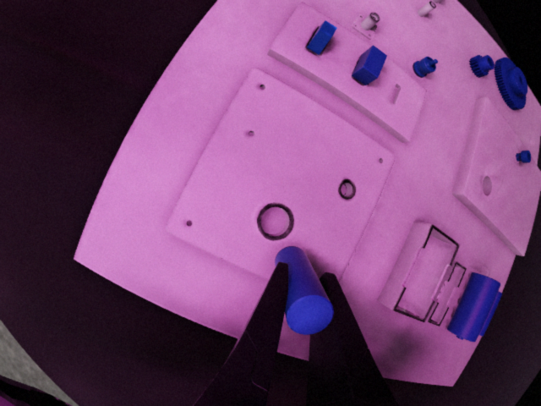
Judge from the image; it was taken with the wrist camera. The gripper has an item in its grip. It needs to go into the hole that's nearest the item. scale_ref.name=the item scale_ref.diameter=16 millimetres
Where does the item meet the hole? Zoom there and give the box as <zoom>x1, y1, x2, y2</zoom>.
<zoom>220, 150, 390, 320</zoom>
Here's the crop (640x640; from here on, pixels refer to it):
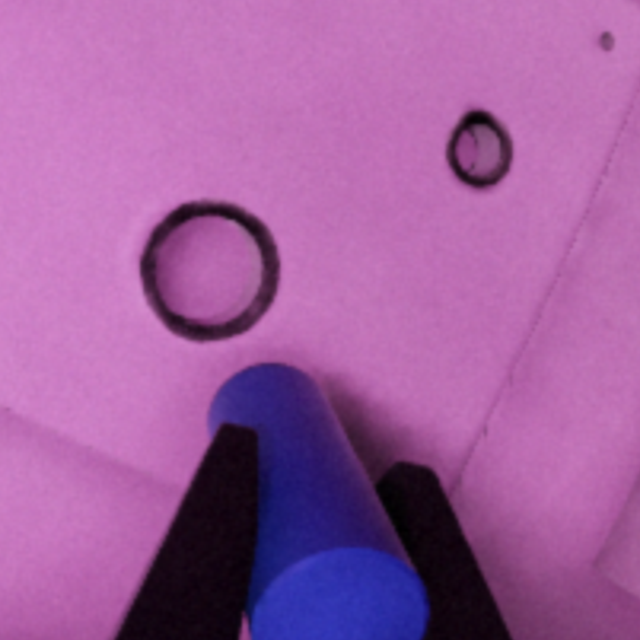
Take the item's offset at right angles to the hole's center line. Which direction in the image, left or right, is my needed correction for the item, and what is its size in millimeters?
Left, 1.2 mm
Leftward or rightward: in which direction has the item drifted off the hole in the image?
Rightward
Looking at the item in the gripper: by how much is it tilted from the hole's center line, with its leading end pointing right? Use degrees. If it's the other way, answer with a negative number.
8
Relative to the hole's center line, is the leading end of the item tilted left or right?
right
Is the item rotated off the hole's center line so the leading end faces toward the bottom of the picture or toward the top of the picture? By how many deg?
8° up
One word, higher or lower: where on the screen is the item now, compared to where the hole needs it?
lower
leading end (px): (268, 419)
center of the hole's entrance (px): (210, 271)
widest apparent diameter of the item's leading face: 123 px
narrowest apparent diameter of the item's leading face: 111 px
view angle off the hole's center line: 14°
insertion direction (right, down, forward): [-0.21, -0.05, 0.98]
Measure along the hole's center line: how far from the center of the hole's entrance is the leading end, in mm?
Hard to tell from nearly end-on: roughly 21 to 38 mm. A look from the side would help.
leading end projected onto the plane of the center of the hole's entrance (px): (217, 374)
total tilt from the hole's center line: 11°
